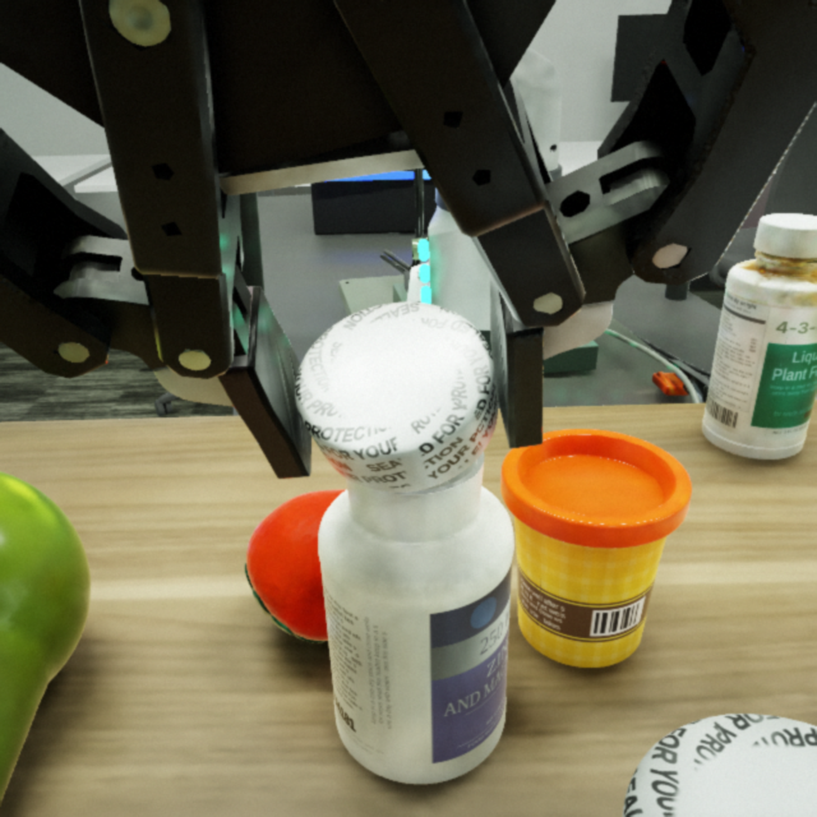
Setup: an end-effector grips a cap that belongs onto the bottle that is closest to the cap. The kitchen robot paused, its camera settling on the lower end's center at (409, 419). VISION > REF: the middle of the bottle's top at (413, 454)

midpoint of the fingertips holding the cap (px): (407, 430)
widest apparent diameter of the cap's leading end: 178 px
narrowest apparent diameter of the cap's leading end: 140 px
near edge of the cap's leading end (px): (417, 495)
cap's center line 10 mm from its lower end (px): (400, 390)
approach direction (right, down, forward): [0.02, 0.89, 0.46]
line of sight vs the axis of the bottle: 59°
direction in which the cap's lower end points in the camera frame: [0.18, 0.60, 0.78]
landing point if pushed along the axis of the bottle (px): (410, 459)

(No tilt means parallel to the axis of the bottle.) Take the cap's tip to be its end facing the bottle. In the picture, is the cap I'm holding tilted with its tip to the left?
No

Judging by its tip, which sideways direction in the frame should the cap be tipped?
Left

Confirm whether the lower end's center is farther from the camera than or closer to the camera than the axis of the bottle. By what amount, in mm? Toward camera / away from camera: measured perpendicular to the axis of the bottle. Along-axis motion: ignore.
2 mm closer

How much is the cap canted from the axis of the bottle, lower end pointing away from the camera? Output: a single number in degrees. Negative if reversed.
25
